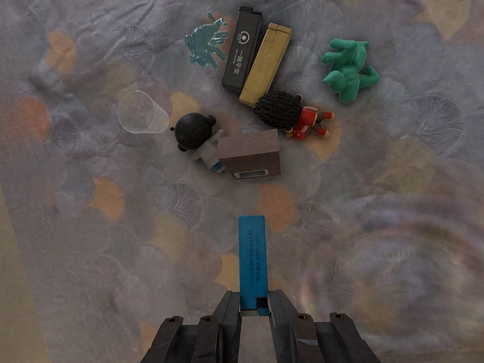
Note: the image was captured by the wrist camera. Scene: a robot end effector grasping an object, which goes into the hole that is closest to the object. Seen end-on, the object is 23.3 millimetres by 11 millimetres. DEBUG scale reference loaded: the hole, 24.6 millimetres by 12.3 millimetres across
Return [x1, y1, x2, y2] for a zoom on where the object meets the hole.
[150, 110, 350, 310]
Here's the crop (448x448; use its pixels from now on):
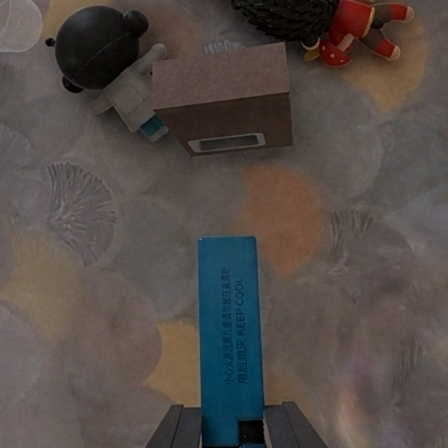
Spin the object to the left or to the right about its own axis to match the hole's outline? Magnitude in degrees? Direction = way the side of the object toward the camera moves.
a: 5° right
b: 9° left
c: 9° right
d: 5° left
b
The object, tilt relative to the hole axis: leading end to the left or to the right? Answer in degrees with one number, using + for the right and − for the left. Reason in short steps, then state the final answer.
Leading end at (226, 236)
50 mm back along its center line: (231, 371)
If it were straight, that would be at (234, 373)
The difference has a component of 3.2 px to the left
At about 2.69 px/mm, that's 3.2 / 2.69 = 1.2 mm
Its back end leans asin(1.2 / 50) = 1° that way, so its leading end points to the right
=> +1
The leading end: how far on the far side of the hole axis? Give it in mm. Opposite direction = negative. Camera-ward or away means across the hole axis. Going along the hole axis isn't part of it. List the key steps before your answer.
Leading end at (226, 236), hole at (227, 143)
Gap along the axis ≈ 35.6 mm
Pushed straight in, it lands at (221, 152)
Its miss has a component of 9.3 px further from the camera
Scale that way ≈ 0.79 px/mm
Offset = 9.3 / 0.79 = 11.8 mm
=> +11.8
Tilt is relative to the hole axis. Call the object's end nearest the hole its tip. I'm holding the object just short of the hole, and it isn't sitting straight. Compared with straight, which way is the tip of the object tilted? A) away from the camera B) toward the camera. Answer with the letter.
B
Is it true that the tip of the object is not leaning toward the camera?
No
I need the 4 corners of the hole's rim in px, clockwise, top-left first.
(193, 141), (256, 134), (259, 144), (200, 151)
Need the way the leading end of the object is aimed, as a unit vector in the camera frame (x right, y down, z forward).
[-0.03, -0.98, 0.21]
